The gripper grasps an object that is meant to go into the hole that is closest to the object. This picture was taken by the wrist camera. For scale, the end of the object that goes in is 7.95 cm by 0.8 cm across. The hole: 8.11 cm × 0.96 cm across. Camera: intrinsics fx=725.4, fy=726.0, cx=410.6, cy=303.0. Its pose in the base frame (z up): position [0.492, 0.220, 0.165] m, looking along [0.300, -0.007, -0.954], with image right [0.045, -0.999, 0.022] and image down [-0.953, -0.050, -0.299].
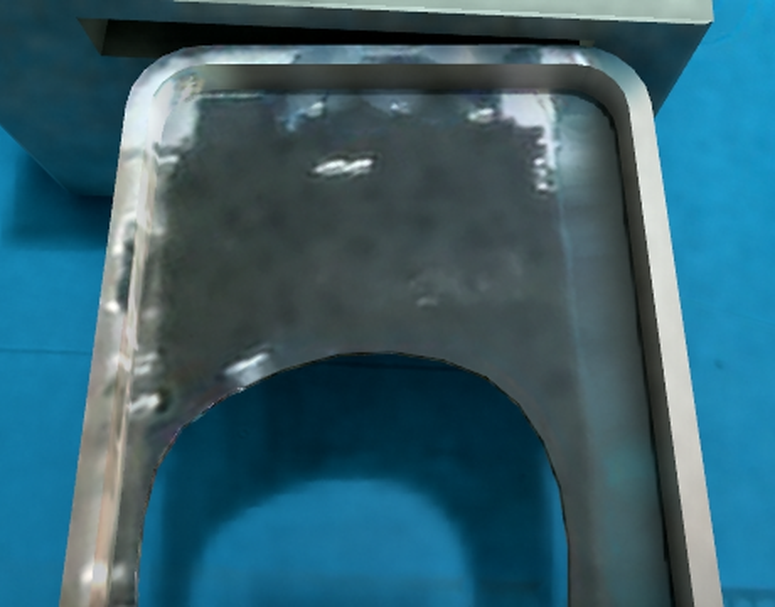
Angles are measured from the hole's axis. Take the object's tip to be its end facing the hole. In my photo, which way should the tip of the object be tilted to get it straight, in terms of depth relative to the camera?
Toward the camera

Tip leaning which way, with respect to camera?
Away from the camera.

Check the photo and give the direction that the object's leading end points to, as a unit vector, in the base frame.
[1.00, 0.06, -0.03]

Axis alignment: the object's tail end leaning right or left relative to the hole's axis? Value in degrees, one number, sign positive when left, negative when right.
-3

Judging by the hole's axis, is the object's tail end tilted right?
Yes
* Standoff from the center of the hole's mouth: 0.20 cm
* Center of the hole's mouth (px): (337, 48)
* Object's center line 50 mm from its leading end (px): (392, 362)
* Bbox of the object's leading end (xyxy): [171, 44, 606, 77]

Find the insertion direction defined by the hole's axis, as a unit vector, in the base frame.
[1.00, 0.00, 0.00]
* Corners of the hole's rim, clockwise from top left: (76, 17), (594, 40), (580, 77), (100, 55)
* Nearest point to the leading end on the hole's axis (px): (336, 59)
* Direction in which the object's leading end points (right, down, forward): [-0.01, -0.94, 0.33]
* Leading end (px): (390, 61)

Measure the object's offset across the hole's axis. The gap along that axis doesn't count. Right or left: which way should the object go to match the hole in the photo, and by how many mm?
Left, 8.6 mm

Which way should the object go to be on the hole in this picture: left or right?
left
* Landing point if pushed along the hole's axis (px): (391, 50)

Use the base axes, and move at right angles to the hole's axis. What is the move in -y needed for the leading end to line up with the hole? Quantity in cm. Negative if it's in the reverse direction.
-0.87
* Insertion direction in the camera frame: [0.05, -0.95, 0.30]

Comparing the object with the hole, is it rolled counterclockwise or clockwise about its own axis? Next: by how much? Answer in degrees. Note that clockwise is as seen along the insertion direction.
0°
